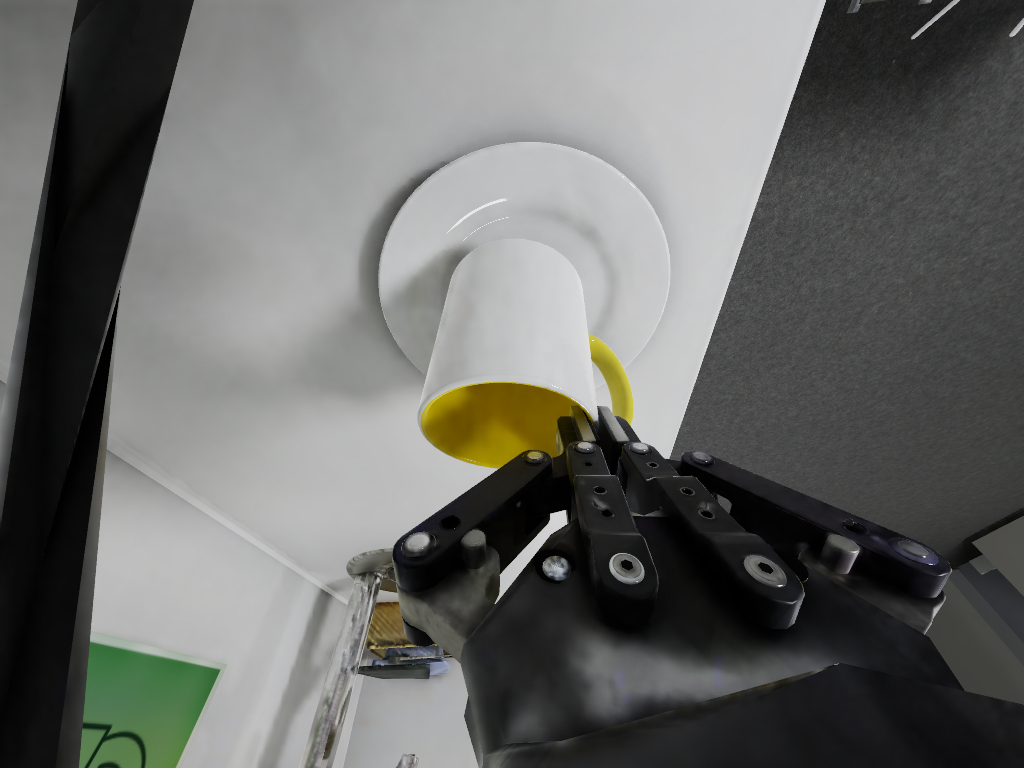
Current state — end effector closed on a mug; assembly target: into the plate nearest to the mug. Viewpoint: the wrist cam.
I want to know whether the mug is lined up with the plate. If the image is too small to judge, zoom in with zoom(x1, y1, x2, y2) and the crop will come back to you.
zoom(220, 0, 820, 600)
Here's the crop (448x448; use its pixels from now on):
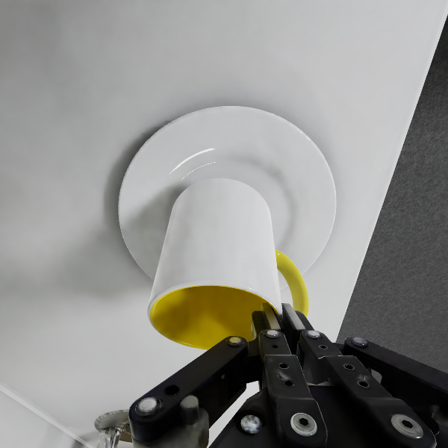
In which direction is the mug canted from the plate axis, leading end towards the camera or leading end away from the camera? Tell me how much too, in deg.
9° towards
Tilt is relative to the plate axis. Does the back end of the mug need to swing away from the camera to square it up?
No
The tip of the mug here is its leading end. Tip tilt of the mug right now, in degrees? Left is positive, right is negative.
-4°
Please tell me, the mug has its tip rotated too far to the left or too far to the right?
Too far to the right.
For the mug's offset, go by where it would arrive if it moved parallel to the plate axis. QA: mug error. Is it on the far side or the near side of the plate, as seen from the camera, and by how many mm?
Near side, 14.9 mm
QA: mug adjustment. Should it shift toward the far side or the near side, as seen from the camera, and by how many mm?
Far side, 14.9 mm
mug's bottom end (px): (220, 222)
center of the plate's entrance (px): (227, 233)
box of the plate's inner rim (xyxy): [124, 115, 330, 301]
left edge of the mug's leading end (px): (173, 224)
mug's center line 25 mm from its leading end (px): (219, 243)
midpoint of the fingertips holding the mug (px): (273, 317)
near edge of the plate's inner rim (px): (220, 115)
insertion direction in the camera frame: [-0.02, -0.69, 0.73]
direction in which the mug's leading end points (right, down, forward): [0.05, -0.79, 0.61]
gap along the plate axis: 7.2 mm
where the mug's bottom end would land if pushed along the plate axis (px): (220, 218)
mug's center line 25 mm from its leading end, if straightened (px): (221, 239)
